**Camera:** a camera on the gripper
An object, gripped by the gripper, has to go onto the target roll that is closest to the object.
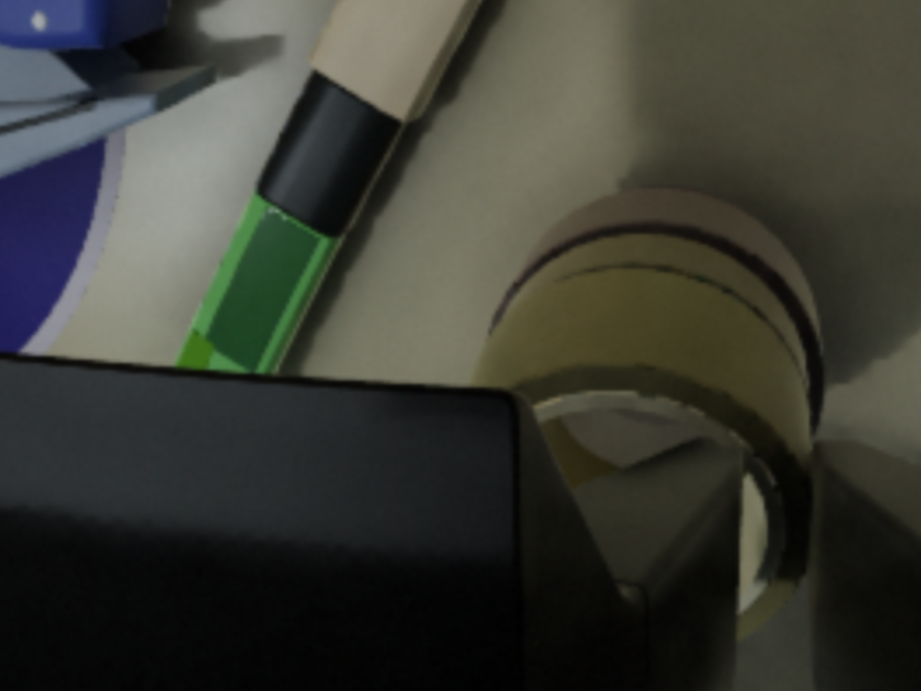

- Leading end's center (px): (637, 419)
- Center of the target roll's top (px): (639, 426)
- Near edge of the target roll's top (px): (669, 266)
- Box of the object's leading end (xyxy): [469, 266, 807, 551]
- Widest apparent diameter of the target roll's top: 341 px
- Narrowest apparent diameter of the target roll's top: 302 px
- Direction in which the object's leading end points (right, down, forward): [0.03, -0.37, 0.93]
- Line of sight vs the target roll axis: 27°
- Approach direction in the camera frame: [0.03, -0.26, 0.97]
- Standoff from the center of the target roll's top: 14.5 mm
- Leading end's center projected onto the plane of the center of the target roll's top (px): (648, 360)
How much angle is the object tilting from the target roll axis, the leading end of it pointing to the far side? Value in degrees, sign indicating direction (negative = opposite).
-7
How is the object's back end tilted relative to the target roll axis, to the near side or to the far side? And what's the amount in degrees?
Far side, 7°
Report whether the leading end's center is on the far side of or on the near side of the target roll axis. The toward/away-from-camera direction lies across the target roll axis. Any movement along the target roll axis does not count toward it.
Near side
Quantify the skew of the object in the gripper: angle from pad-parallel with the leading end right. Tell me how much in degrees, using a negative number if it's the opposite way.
0
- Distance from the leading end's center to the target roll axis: 8.0 mm
